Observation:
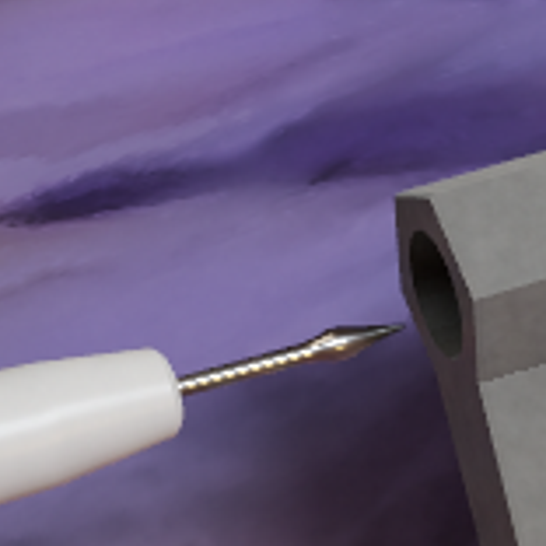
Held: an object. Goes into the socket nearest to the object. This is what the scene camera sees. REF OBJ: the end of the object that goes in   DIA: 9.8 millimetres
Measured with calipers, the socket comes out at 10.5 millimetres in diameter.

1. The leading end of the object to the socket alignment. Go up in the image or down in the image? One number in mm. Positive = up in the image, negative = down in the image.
+2

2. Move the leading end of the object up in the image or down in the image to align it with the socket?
up

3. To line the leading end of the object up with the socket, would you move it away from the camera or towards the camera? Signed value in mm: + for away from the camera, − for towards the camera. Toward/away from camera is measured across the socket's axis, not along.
-1

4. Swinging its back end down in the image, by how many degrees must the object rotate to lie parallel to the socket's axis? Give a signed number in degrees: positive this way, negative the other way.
+1

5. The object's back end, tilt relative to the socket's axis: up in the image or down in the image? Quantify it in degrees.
up, 1°
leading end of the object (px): [404, 325]
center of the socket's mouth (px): [435, 294]
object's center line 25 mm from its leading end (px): [101, 408]
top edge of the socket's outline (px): [416, 229]
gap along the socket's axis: 3 mm
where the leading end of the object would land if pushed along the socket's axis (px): [439, 315]
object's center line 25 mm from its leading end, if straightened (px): [102, 415]
